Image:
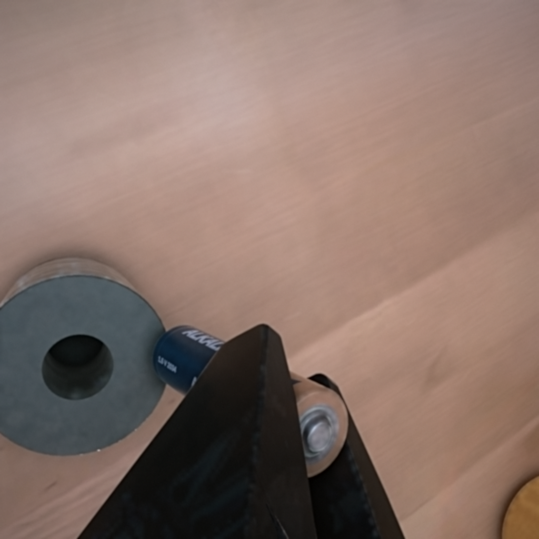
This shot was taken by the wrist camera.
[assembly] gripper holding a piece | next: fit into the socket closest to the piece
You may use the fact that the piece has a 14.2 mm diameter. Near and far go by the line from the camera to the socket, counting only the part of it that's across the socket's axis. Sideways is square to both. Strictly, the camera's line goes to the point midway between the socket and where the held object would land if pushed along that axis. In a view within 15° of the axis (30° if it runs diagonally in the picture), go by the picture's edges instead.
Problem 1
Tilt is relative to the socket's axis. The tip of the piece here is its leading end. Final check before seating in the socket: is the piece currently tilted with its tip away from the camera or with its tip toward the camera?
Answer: It is tilted with its tip 6° toward the camera.

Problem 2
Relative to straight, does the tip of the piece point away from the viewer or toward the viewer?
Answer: toward

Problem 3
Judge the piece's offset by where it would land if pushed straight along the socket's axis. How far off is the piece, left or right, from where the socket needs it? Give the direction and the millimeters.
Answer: 21.2 mm right

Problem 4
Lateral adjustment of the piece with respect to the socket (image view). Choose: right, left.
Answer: Left

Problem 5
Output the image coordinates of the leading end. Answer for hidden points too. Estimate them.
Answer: (180,354)

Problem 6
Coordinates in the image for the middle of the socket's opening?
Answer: (78,367)

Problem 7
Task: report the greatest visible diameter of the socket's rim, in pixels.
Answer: 73 px

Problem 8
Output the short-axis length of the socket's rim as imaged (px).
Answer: 65 px

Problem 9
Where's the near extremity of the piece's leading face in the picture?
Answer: (169,327)

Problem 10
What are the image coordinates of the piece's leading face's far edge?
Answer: (190,379)

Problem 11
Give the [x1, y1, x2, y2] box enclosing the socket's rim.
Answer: [41, 334, 113, 400]

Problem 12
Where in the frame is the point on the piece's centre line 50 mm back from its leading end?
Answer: (319,436)

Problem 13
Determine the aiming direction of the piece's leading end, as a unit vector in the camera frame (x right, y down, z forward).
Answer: [-0.57, -0.11, 0.82]

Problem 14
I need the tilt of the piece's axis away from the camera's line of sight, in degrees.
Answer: 29°

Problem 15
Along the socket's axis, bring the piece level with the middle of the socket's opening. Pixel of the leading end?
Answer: (177,350)

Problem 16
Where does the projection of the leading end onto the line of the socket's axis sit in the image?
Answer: (78,371)

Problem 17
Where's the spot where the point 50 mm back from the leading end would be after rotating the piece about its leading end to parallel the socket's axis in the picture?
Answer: (256,446)
